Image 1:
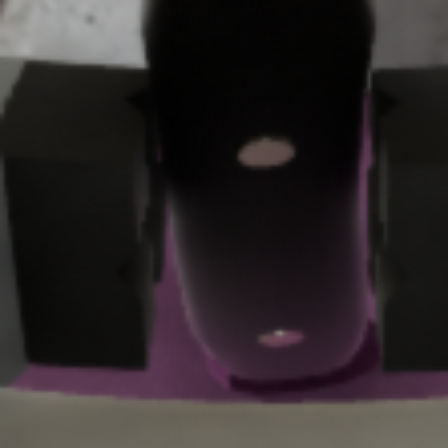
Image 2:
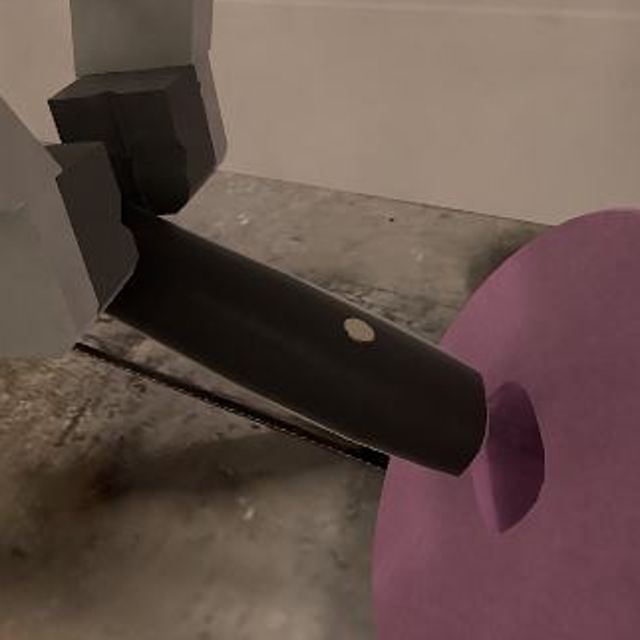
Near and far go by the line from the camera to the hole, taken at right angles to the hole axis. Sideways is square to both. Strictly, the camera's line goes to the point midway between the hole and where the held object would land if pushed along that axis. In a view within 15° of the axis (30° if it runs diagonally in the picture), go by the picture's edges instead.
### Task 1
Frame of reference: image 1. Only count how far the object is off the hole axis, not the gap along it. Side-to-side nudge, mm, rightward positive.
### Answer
1.7 mm

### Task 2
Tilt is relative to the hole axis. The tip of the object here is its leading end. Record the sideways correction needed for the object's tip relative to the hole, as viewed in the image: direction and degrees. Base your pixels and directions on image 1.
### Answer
Right, 9°

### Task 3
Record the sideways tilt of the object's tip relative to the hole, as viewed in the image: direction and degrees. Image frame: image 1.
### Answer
Left, 9°

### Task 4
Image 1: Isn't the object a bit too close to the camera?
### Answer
Yes
